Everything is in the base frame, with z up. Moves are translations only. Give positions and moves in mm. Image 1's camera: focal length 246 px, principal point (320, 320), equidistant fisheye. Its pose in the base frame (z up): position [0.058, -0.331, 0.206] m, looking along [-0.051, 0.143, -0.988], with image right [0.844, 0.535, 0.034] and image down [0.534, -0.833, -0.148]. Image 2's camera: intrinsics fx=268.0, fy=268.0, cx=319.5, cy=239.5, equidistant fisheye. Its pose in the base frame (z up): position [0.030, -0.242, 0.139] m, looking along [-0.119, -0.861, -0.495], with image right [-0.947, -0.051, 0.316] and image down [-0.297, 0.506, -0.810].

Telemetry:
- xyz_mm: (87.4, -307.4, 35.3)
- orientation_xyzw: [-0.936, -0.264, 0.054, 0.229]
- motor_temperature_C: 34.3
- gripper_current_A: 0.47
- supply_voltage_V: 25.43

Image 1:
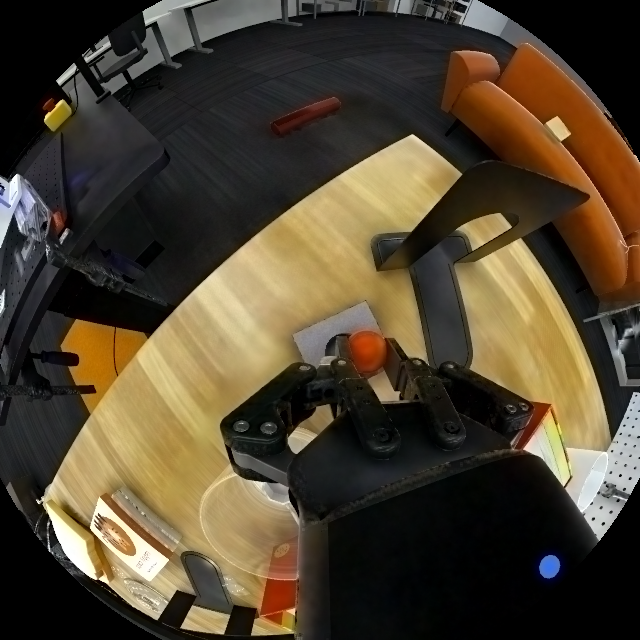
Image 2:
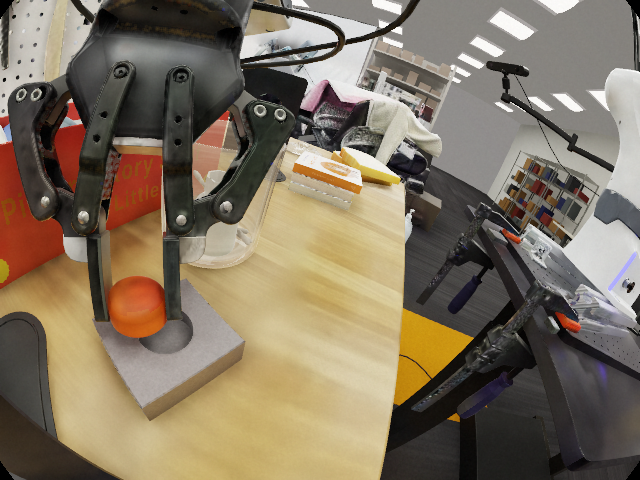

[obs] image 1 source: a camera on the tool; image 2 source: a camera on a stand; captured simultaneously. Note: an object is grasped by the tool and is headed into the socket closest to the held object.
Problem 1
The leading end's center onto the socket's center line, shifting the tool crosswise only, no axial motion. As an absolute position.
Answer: (78.2, -314.5, 35.3)
